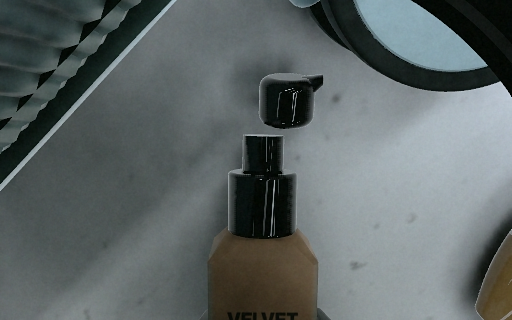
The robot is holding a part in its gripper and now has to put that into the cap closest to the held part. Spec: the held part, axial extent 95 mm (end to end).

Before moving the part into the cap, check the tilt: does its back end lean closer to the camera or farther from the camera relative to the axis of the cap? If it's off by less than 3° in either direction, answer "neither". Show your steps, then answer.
Leading end at (263,135)
50 mm back along its center line: (261,311)
If it were straight, that would be at (258,289)
The difference has a component of 26.5 px closer to the camera
At about 2.07 px/mm, that's 26.5 / 2.07 = 12.8 mm
Its back end leans asin(12.8 / 50) = 15° that way, so its leading end points farther from the camera
Answer: closer

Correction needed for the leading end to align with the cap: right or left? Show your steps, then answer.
Leading end at (263,135), cap at (285,123)
Gap along the axis ≈ 3.2 mm
Pushed straight in, it lands at (263,123)
Its miss has a component of 21.7 px left
Scale that way ≈ 3.66 px/mm
Offset = 21.7 / 3.66 = 5.9 mm
Answer: right

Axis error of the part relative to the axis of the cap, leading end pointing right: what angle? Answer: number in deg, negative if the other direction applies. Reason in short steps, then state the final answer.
Leading end at (263,135)
50 mm back along its center line: (261,311)
If it were straight, that would be at (258,289)
The difference has a component of 4.3 px right
At about 3.37 px/mm, that's 4.3 / 3.37 = 1.3 mm
Its back end leans asin(1.3 / 50) = 1° that way, so its leading end points left
Answer: -1
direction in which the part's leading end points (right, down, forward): [0.01, -1.00, -0.10]
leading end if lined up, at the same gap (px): (285,134)
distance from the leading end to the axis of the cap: 6.2 mm
